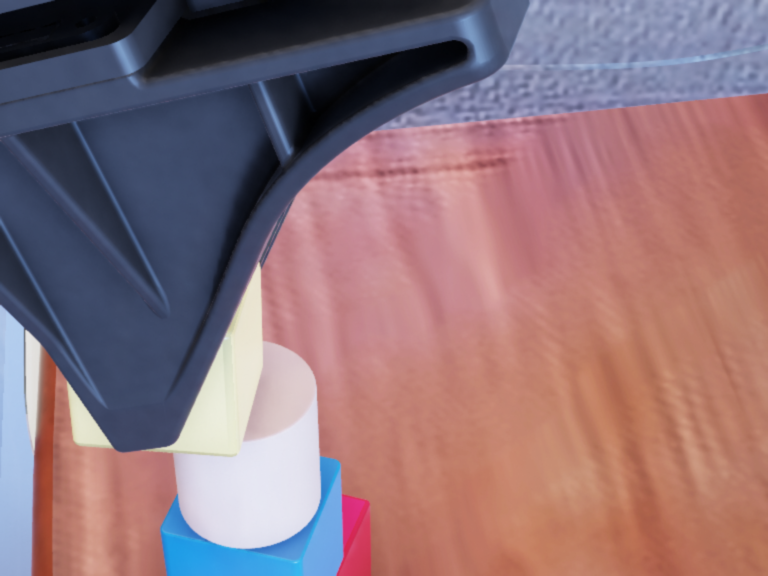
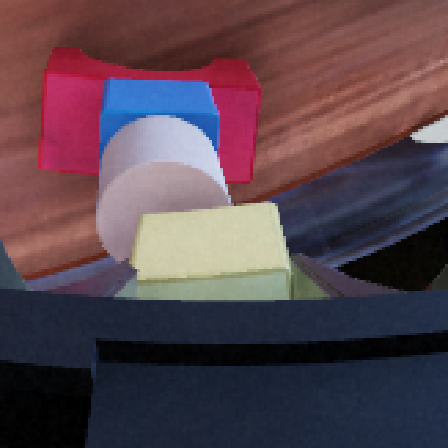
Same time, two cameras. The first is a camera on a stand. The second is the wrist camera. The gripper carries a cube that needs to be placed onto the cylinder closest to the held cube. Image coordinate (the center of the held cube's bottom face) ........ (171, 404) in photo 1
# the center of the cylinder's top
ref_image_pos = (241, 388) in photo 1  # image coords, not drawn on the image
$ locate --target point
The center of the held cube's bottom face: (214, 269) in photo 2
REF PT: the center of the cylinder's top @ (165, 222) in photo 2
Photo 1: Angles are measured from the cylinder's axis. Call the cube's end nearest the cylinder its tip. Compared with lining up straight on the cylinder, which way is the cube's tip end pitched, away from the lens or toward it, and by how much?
Toward the lens, 6°
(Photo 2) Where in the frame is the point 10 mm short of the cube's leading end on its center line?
(214, 293)
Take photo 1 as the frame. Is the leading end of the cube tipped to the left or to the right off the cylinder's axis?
Left
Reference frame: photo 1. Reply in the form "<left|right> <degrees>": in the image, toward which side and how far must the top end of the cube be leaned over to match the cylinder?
left 2
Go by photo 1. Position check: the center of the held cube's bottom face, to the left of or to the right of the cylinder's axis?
Left
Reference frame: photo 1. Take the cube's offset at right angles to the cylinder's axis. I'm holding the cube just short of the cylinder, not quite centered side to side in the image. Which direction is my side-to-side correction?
Rightward.
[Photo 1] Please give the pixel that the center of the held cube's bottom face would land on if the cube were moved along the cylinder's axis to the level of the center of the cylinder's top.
(172, 416)
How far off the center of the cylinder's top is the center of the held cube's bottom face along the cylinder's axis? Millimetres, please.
3.0 mm
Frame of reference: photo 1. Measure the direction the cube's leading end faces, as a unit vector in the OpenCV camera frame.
[-0.01, 0.82, 0.57]
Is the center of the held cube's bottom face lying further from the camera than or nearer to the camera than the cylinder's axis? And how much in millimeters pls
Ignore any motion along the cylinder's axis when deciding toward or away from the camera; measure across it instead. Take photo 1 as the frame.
5.5 mm nearer
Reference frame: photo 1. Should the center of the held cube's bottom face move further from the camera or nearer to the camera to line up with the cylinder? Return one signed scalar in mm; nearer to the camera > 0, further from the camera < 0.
-5.5
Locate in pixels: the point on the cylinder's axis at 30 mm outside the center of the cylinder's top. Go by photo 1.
(232, 268)
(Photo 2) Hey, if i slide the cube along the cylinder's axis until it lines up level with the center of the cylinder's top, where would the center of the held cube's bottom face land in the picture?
(213, 262)
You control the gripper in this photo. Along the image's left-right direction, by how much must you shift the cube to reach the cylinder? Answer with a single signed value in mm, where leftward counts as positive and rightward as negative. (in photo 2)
+8.5 mm
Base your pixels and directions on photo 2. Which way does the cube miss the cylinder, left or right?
right
